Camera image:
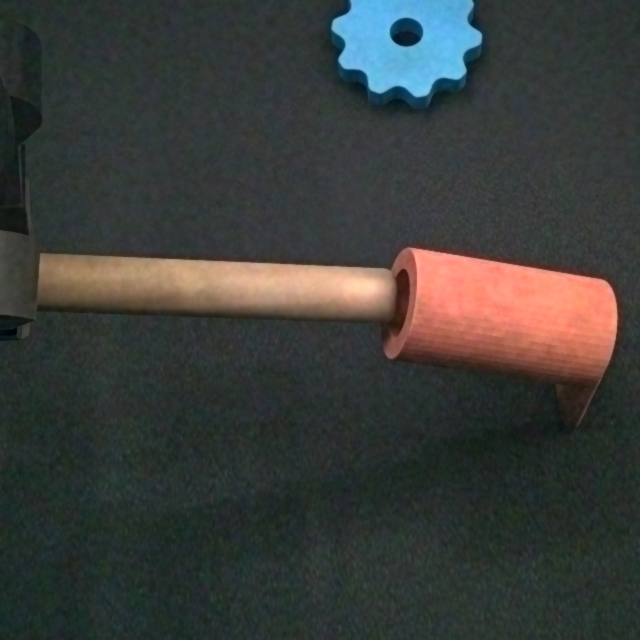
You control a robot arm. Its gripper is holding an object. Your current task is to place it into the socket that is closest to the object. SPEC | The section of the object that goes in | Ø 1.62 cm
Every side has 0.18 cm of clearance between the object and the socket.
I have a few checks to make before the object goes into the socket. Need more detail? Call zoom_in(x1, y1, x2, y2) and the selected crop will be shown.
zoom_in(220, 160, 480, 420)
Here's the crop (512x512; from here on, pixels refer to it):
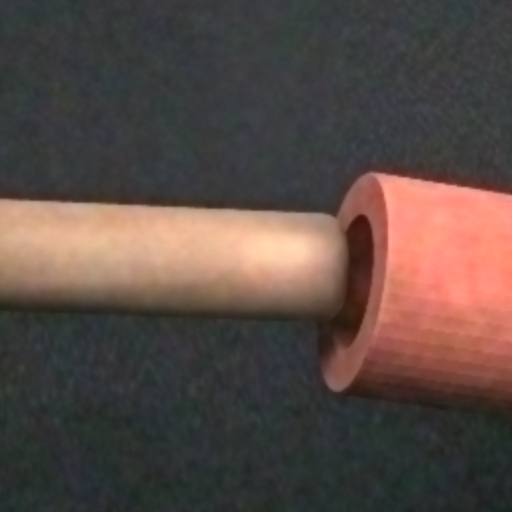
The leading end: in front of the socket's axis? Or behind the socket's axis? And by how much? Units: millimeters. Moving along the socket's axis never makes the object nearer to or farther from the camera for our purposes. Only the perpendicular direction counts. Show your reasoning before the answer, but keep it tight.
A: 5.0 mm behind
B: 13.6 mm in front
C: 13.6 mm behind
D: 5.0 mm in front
Leading end at [339, 268], socket at [351, 282]
Gap along the axis ≈ 0.7 mm
Pushed straight in, it lands at [343, 269]
Its miss has a component of 9.8 px away from the viewer
Scale that way ≈ 1.96 px/mm
Offset = 9.8 / 1.96 = 5.0 mm
=> A
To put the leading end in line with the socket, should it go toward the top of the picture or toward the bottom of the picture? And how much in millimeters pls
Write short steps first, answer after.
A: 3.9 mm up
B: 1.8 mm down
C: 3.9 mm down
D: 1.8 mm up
Leading end at [339, 268], socket at [351, 282]
Gap along the axis ≈ 0.7 mm
Pushed straight in, it lands at [343, 269]
Its miss has a component of 12.2 px toward the top of the picture
Scale that way ≈ 6.95 px/mm
Offset = 12.2 / 6.95 = 1.8 mm
=> B
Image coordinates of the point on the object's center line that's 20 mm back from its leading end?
[204, 264]
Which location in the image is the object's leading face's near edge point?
[353, 270]
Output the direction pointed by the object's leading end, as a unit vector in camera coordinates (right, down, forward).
[0.98, 0.02, 0.22]
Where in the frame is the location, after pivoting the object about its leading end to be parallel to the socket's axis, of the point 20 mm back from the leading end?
[206, 247]
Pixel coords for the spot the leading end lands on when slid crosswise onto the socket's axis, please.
[347, 281]
